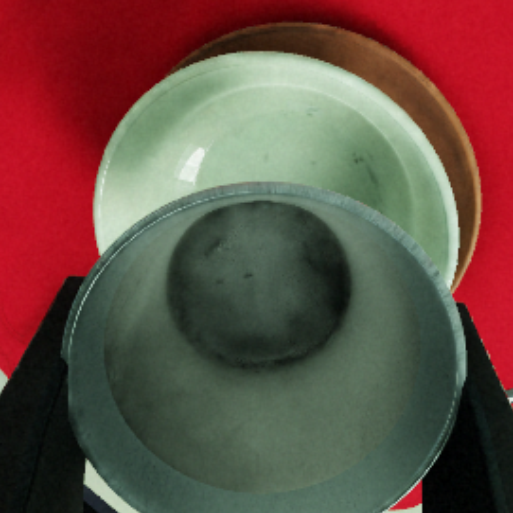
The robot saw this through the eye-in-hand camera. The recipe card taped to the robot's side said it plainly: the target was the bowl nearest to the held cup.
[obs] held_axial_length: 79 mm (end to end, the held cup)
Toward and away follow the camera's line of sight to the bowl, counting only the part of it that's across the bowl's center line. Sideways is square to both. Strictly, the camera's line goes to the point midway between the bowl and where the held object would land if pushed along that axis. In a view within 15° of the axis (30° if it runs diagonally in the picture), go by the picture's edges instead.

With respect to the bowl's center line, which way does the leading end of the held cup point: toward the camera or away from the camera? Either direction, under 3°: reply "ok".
away
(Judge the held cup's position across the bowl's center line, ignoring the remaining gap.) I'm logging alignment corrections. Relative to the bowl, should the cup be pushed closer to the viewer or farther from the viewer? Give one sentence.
It should be pushed closer to the viewer.
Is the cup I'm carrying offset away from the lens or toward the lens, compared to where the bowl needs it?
It's offset away from the lens.
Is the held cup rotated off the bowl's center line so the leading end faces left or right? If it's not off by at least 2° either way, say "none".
left
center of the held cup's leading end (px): (258, 285)
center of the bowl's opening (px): (263, 248)
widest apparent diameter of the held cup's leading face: 176 px
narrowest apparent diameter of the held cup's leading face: 170 px
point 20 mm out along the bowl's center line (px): (249, 276)
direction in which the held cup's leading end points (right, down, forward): [-0.05, -0.22, 0.97]
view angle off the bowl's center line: 28°
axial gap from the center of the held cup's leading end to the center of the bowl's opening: 11.0 mm
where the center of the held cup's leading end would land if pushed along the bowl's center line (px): (265, 270)
